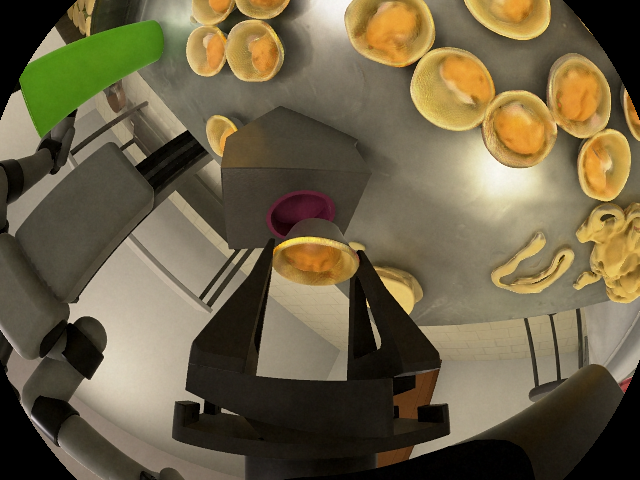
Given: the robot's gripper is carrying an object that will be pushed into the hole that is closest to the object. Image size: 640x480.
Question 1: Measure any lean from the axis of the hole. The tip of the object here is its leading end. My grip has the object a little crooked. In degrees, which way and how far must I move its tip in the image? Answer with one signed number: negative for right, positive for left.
13°
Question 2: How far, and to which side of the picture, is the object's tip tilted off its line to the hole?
13° to the right
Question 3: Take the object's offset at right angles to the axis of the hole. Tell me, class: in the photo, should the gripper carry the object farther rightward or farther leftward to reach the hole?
It should carry it farther leftward.
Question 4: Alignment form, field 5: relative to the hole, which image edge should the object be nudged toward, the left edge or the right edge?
Left edge
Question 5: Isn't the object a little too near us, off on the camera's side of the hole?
Yes
